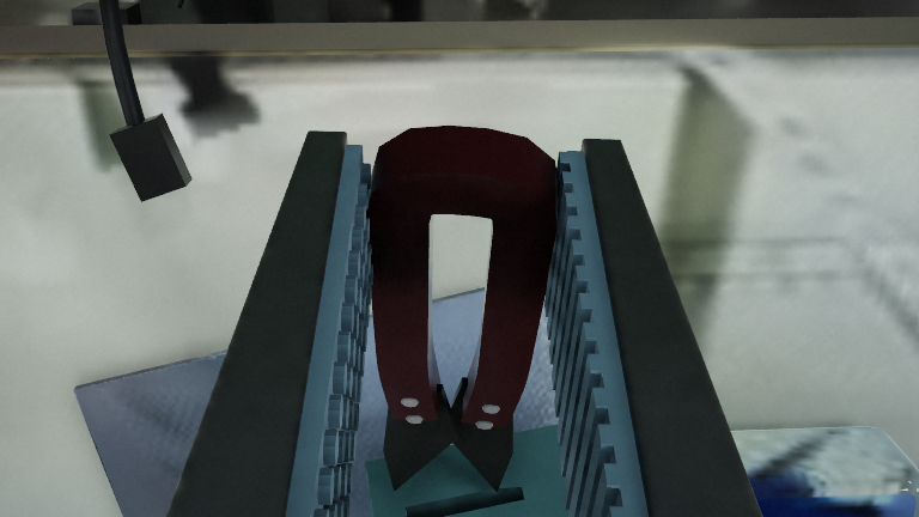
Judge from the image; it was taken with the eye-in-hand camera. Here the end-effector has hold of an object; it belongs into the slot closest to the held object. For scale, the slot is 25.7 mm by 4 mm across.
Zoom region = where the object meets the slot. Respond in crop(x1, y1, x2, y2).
crop(260, 177, 600, 517)
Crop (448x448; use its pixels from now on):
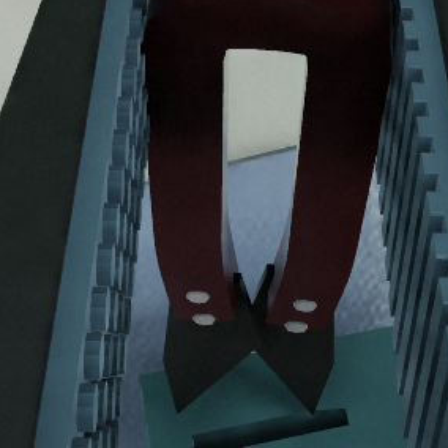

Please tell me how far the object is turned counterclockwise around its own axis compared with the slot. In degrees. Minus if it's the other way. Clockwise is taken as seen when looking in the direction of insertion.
-10

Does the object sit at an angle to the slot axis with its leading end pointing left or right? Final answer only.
left

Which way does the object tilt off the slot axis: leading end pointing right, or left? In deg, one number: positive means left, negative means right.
4

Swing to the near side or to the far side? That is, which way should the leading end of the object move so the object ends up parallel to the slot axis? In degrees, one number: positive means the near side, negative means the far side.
3

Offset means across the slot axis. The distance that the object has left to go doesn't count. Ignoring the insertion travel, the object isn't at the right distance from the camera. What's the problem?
It's too far from the camera.

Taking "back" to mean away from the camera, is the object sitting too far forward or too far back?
too far back

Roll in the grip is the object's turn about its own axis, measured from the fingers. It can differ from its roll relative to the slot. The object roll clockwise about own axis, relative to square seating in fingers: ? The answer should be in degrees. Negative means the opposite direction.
-1

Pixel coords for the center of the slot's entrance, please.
(270,430)

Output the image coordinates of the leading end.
(245,410)

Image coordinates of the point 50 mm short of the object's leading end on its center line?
(253,272)

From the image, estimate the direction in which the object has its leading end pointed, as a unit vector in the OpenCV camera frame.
[-0.03, 0.56, 0.83]

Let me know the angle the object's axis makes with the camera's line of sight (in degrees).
20 degrees

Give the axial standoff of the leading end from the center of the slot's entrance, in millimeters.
2.3 mm

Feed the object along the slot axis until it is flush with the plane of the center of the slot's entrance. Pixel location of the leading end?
(246,416)
